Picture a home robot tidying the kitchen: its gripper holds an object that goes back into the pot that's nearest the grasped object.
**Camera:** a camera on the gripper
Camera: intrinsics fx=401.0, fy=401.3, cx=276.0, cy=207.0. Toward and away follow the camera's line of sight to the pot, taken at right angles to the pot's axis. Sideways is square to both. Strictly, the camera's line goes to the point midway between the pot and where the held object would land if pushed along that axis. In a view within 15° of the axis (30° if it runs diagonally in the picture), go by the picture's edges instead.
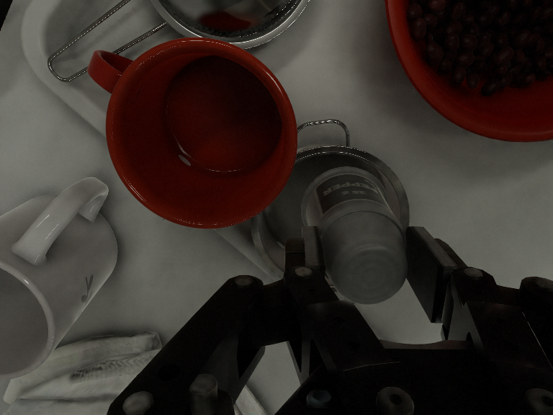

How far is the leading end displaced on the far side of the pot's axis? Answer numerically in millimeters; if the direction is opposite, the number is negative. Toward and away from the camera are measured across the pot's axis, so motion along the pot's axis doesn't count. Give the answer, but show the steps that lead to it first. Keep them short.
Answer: Leading end at (344, 207), pot at (329, 224)
Gap along the axis ≈ 28.3 mm
Pushed straight in, it lands at (337, 191)
Its miss has a component of 28.4 px to the near side
Scale that way ≈ 1.52 px/mm
Offset = 28.4 / 1.52 = 18.7 mm
So: -18.7

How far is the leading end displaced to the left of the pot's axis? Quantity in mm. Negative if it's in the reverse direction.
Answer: -10.7

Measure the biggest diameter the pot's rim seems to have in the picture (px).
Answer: 147

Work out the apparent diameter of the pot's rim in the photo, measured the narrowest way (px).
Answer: 134

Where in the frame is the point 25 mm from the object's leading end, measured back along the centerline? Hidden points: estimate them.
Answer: (351, 226)

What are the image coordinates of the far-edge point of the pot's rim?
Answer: (351, 283)

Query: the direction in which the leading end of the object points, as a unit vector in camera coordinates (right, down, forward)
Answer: [0.02, -0.36, 0.93]

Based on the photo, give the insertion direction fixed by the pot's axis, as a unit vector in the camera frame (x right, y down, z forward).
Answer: [0.01, -0.35, 0.94]
